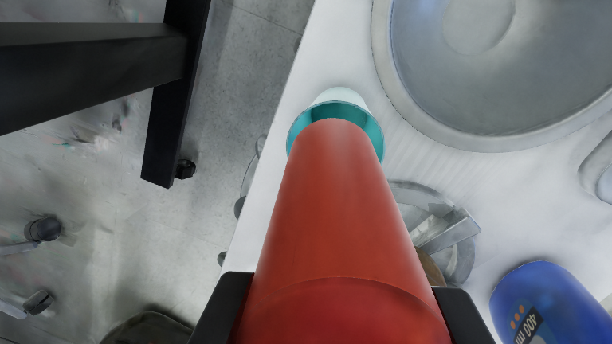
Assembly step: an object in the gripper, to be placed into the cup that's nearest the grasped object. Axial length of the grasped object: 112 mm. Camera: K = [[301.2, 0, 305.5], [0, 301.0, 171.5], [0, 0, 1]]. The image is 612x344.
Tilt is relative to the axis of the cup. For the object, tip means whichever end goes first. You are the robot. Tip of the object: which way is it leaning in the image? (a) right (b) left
b

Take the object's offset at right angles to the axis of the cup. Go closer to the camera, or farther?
Farther.

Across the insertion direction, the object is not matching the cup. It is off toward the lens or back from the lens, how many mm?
Toward the lens, 6.1 mm.

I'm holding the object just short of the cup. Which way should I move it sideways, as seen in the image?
Right.
